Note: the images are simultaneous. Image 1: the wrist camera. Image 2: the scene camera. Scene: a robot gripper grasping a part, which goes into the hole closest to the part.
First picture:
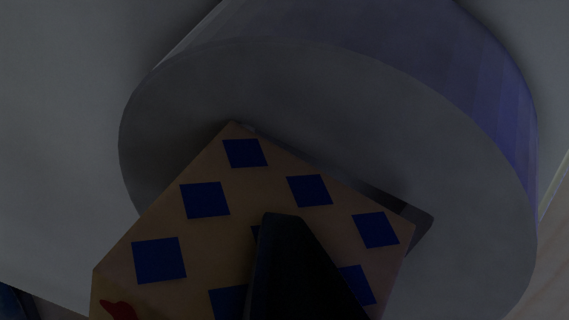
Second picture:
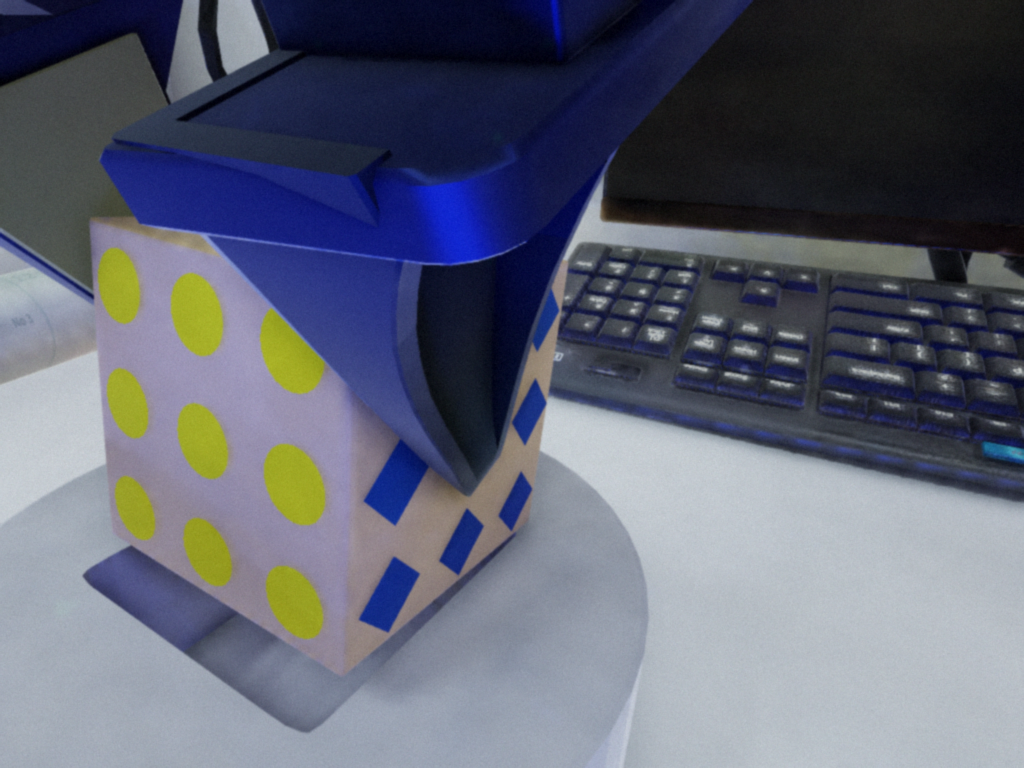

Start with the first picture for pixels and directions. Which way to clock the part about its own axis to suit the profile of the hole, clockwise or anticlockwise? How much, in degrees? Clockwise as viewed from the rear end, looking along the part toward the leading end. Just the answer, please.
clockwise, 1 degree
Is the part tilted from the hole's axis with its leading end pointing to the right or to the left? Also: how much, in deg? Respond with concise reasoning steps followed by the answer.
Leading end at (293,229)
30 mm back along its center line: (245,305)
If it were straight, that would be at (254,311)
The difference has a component of 11.2 px to the left
At about 3.83 px/mm, that's 11.2 / 3.83 = 2.9 mm
Its rear end leans asin(2.9 / 30) = 6° that way, so its leading end points to the right
So: right, 6 degrees
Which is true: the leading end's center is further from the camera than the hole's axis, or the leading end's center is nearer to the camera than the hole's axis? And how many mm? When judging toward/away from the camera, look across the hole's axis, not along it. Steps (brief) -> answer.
The first picture: leading end at (293,229), hole at (303,229)
The second picture: leading end at (338,530), hole at (316,549)
Let g be the gap along the axis, d the offset away from the first picture's camera, and s the offset to the right in the first picture
s ≈ -3.0 mm
In the first picture it looks 1.2 mm out along the axis: 0.78 g + 0.62 d + 0.01 s = 1.2
In the second picture it looks 4.4 mm across the axis (right is positive): -0.68 d - 0.73 s = 4.4
Solving: g = 4.2 mm, d = -3.3 mm
So: nearer, 3.3 mm
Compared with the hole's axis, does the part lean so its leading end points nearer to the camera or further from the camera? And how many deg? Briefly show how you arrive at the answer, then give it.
If it were straight, the part would be seen about 52° from end-on
It's seen about 51° from end-on
Its rear end leans 52 - 51 = 1° nearer to the camera, so its leading end points further from the camera
So: further, 1 degree
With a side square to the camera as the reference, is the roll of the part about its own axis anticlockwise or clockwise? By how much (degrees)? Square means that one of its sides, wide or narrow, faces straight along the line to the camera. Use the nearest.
anticlockwise, 3 degrees
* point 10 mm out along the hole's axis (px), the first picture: (292,253)
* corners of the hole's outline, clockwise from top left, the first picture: (236,119), (439,217), (355,315), (200,238)
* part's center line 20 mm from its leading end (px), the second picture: (342,439)
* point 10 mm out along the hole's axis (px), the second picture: (313,507)
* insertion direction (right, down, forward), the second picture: [-0.06, 0.92, 0.40]
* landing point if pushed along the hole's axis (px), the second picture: (339,547)
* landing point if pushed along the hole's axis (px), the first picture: (297,219)
